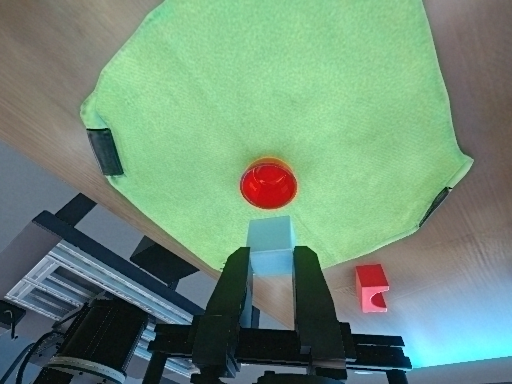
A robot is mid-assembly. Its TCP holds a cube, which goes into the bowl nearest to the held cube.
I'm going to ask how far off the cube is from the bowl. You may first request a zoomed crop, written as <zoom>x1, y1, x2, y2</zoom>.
<zoom>170, 90, 370, 290</zoom>
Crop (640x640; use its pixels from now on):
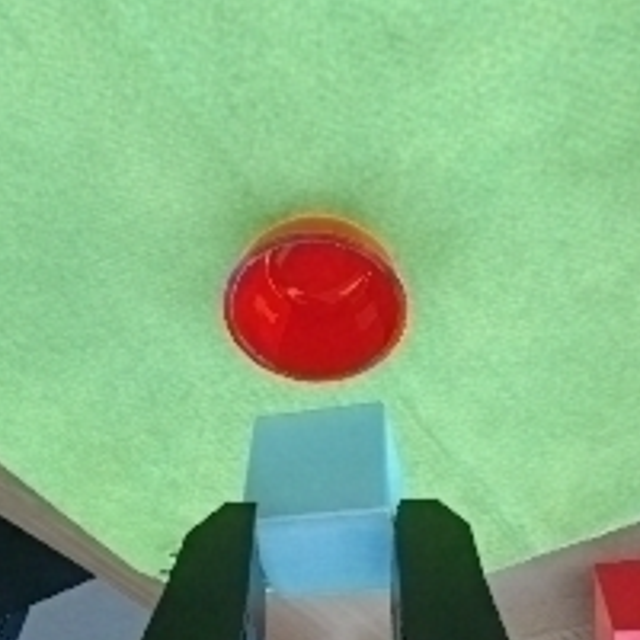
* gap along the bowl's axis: 54.1 mm
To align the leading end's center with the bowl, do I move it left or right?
left
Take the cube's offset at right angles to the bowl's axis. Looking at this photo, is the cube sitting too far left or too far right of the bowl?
It's sitting too far right.
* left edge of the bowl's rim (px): (231, 308)
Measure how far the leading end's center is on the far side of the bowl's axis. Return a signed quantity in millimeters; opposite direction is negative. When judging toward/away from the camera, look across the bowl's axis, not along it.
-8.4
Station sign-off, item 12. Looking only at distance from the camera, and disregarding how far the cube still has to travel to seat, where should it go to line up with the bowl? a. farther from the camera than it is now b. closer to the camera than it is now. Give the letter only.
a
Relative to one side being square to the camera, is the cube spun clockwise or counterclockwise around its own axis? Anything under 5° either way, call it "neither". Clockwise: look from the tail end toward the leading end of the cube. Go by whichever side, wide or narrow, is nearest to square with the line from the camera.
counterclockwise
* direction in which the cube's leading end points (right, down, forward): [0.08, -0.65, 0.75]
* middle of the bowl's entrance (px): (314, 314)
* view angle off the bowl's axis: 36°
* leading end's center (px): (330, 448)
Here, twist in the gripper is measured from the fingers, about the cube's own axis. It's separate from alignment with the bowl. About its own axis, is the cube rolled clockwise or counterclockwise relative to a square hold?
counterclockwise
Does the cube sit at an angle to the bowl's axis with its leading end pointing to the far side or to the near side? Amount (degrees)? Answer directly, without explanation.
near side, 4°
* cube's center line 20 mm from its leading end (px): (328, 539)
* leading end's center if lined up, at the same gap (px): (299, 475)
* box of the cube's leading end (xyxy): [252, 398, 404, 491]
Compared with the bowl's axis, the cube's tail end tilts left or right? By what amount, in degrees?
right, 1°
